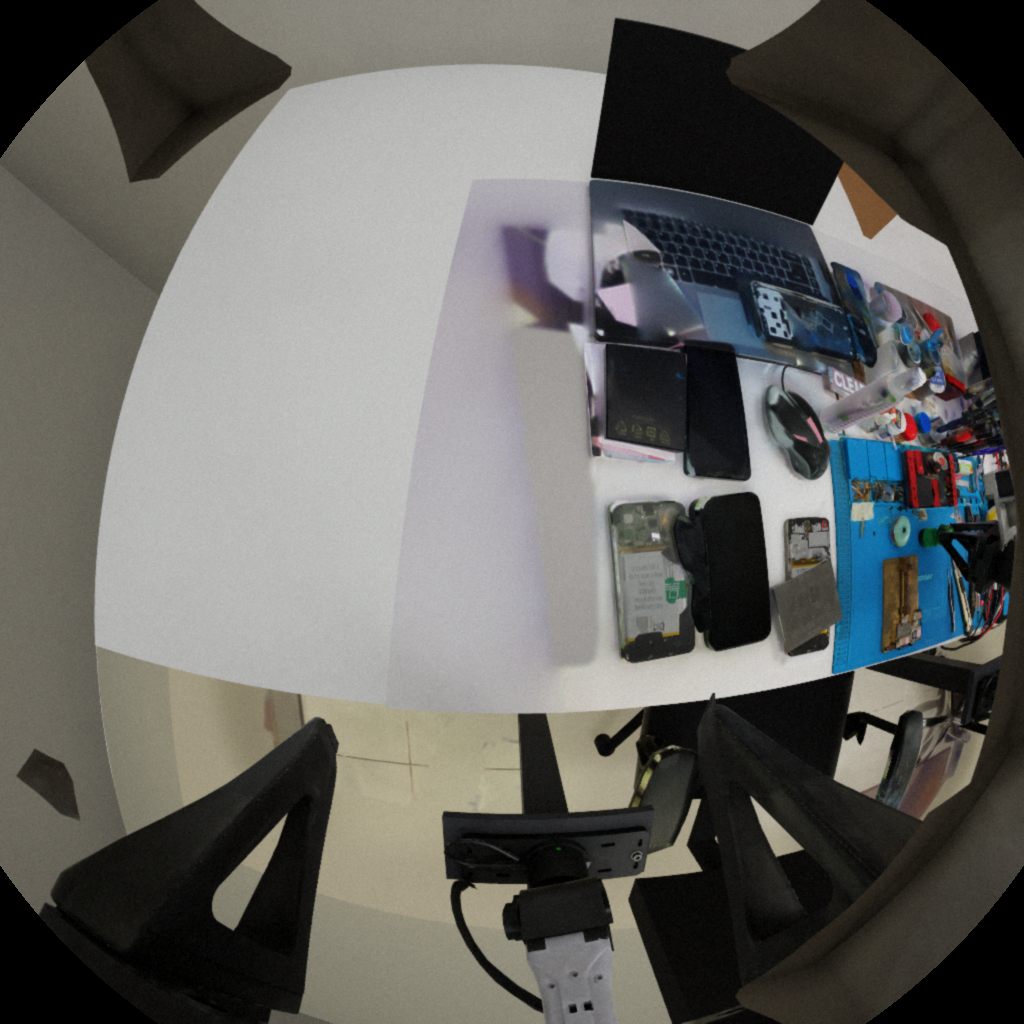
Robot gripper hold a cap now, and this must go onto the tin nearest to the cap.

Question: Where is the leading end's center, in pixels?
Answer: x=940, y=534
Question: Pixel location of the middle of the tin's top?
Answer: x=934, y=537
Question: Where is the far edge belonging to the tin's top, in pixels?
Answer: x=939, y=536
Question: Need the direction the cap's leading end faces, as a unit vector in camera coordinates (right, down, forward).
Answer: [-0.07, -0.16, 0.98]
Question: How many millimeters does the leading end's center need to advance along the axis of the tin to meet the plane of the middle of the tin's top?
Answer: 10 mm
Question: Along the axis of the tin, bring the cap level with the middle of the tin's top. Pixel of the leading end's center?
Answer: x=935, y=535
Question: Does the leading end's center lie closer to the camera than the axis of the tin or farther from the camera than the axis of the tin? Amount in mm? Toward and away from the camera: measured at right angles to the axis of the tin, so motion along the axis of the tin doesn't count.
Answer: Unclear from this view: somewhere between 5 mm closer and 8 mm farther. I'd look again from closer, or from another side.
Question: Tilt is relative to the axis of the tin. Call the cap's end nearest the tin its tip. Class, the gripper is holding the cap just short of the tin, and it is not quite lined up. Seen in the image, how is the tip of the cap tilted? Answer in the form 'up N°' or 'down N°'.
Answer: up 15°
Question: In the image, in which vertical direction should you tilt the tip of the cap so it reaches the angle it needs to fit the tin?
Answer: Down
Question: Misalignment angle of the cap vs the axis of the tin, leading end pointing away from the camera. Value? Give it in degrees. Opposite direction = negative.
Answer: -4
